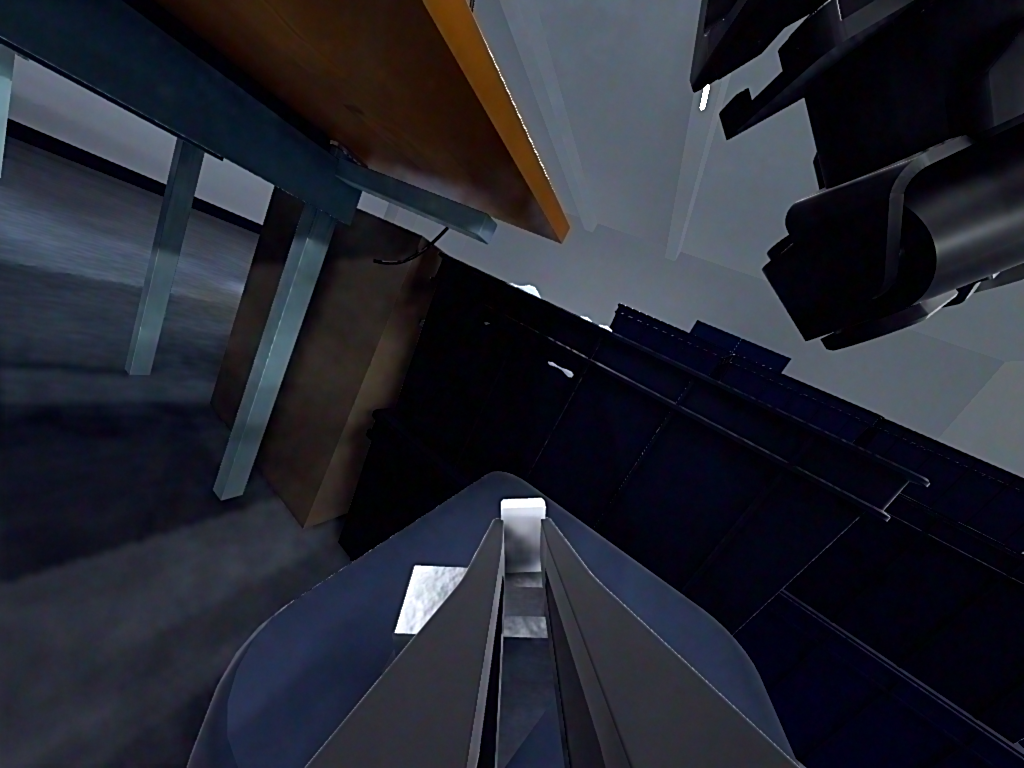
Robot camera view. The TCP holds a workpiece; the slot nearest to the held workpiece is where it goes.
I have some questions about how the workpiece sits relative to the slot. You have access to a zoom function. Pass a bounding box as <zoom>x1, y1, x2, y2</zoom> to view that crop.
<zoom>470, 480, 650, 660</zoom>
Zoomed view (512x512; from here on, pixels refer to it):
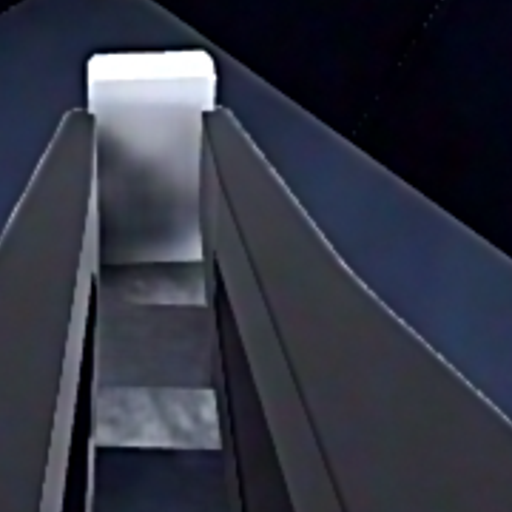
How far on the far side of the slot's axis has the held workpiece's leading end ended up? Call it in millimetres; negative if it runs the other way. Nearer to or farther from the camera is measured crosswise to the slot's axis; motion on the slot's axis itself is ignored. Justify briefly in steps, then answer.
Leading end at [151, 247], slot at [148, 343]
Gap along the axis ≈ 2.6 mm
Pushed straight in, it lands at [149, 260]
Its miss has a component of 81.4 px to the far side
Scale that way ≈ 8.5 px/mm
Offset = 81.4 / 8.5 = 9.6 mm
Final answer: 9.6
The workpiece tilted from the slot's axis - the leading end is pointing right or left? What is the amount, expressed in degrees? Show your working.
Leading end at [151, 247]
20 mm back along its center line: [150, 119]
If it were straight, that would be at [166, 131]
The difference has a component of 17.7 px left
At about 8.81 px/mm, that's 17.7 / 8.81 = 2.0 mm
Its tail end leans asin(2.0 / 20) = 6° that way, so its leading end points right
Final answer: right, 6°
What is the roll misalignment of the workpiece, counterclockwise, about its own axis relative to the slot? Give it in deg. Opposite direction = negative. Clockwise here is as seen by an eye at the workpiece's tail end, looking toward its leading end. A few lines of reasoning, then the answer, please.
Across its leading end, its midline runs from [94, 249] to [208, 244]
Matched to the slot, that would run from [94, 248] to [208, 245]
So it's rolled about 1° counterclockwise
Final answer: 1
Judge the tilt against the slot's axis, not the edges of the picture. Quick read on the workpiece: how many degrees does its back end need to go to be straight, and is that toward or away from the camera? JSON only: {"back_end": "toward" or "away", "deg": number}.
{"back_end": "toward", "deg": 4}
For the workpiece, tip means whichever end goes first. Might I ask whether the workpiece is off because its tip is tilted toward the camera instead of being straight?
Yes
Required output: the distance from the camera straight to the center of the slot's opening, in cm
12.0 cm
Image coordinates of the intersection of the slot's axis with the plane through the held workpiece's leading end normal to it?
[150, 329]
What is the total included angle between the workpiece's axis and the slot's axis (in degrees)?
7°
